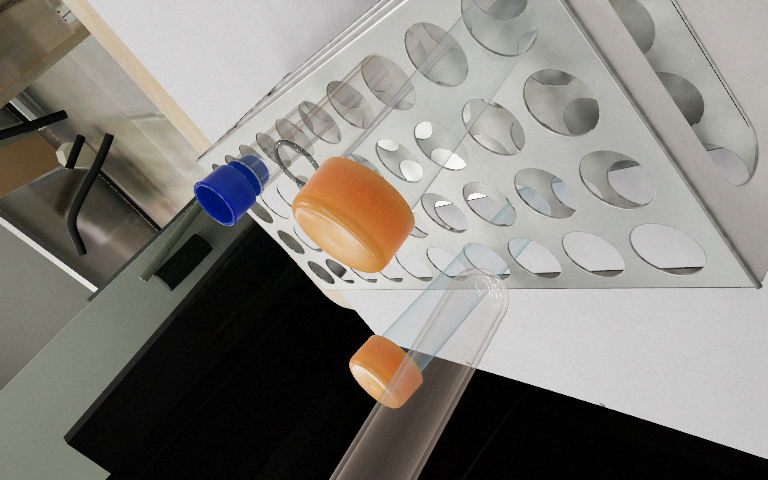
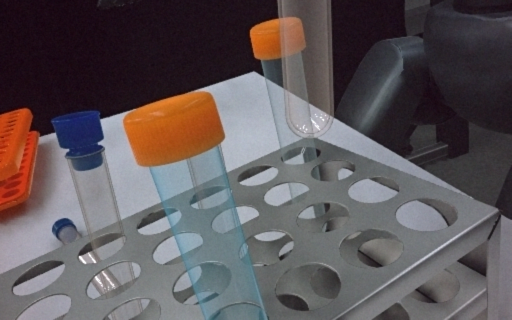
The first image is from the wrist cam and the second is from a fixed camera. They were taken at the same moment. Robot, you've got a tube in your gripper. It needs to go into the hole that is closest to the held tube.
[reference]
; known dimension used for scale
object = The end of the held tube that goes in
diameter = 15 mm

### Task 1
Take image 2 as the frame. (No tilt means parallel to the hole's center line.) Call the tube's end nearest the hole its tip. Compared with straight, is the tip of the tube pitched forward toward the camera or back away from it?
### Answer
The tip is pitched forward toward the camera.
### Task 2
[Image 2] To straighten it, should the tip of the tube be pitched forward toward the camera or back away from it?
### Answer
The tip should be pitched back away from the camera.
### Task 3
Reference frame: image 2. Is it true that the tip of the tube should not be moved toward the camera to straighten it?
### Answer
Yes
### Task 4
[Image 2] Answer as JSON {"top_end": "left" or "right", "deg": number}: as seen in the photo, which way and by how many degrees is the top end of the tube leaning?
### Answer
{"top_end": "right", "deg": 6}
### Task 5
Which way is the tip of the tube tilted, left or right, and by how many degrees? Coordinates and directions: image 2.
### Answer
Left, 6 degrees
